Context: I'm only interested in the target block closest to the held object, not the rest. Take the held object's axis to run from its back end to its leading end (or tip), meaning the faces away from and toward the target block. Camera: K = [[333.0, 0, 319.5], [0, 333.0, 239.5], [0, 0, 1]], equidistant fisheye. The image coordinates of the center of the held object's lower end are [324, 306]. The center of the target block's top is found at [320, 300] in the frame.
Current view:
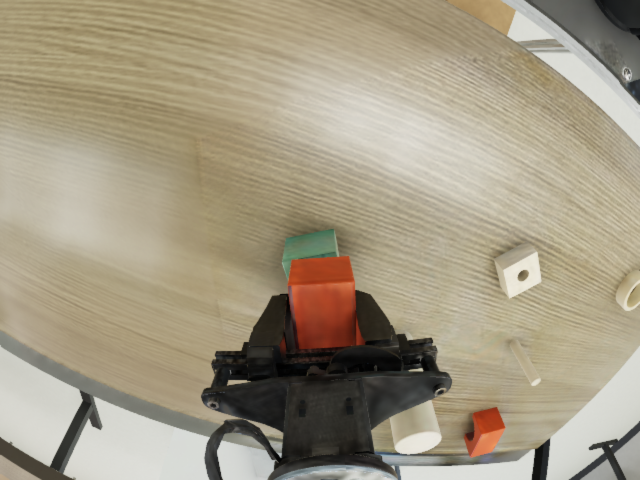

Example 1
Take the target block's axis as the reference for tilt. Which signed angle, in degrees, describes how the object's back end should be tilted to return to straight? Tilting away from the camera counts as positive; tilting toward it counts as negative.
+9°
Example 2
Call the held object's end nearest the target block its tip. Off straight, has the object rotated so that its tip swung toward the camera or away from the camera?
Away from the camera
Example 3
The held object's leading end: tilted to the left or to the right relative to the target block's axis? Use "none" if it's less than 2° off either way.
none
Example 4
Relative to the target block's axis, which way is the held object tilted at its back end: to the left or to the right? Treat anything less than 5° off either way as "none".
none
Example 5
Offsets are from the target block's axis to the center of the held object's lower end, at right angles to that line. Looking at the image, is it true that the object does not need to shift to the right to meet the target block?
Yes
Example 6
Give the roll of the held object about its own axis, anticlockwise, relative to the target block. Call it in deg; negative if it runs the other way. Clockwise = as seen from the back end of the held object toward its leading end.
-9
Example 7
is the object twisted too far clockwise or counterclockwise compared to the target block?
clockwise
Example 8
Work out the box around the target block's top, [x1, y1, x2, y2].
[280, 251, 355, 340]
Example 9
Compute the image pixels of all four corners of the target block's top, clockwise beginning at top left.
[280, 262], [336, 251], [355, 332], [307, 340]
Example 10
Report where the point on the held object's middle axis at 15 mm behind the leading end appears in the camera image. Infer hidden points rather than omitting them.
[324, 320]
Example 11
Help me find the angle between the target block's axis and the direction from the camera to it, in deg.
38°
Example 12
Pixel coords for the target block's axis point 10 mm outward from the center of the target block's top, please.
[320, 311]
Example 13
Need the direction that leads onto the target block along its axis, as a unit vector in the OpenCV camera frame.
[-0.01, -0.46, 0.89]
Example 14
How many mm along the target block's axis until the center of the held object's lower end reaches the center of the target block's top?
6.2 mm
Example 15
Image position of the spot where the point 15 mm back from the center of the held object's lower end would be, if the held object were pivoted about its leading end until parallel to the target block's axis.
[324, 323]
